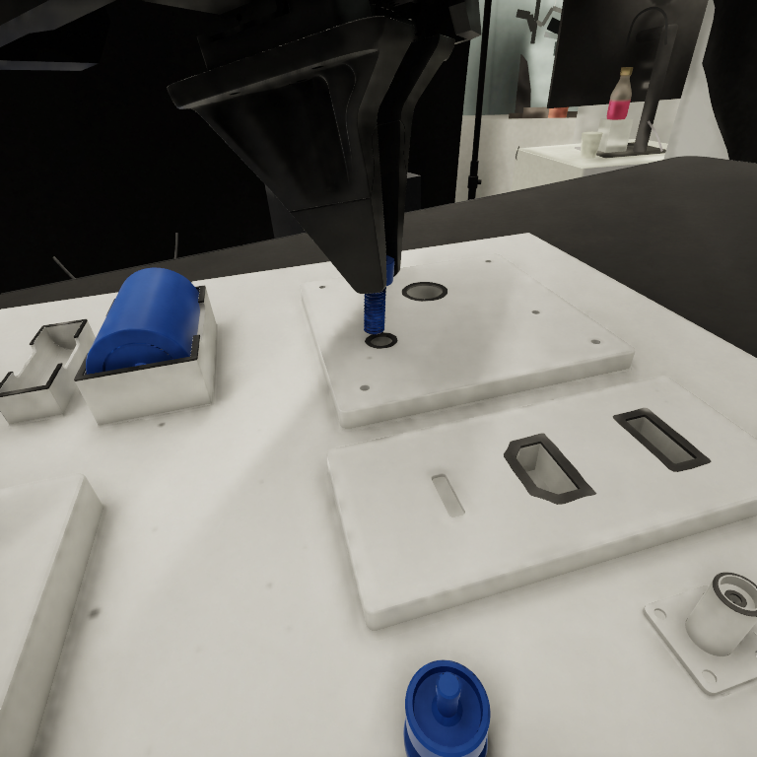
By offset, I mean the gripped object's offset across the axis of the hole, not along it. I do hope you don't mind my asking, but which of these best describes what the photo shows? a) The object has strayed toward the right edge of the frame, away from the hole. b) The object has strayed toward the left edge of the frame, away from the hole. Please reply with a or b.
b
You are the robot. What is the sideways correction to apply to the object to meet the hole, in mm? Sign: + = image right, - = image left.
+2.6 mm
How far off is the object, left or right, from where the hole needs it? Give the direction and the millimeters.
2.6 mm left
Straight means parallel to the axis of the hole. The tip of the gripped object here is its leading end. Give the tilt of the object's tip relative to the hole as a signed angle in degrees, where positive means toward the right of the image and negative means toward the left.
-5°
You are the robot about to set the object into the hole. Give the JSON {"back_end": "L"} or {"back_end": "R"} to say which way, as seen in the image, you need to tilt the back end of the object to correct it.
{"back_end": "L"}
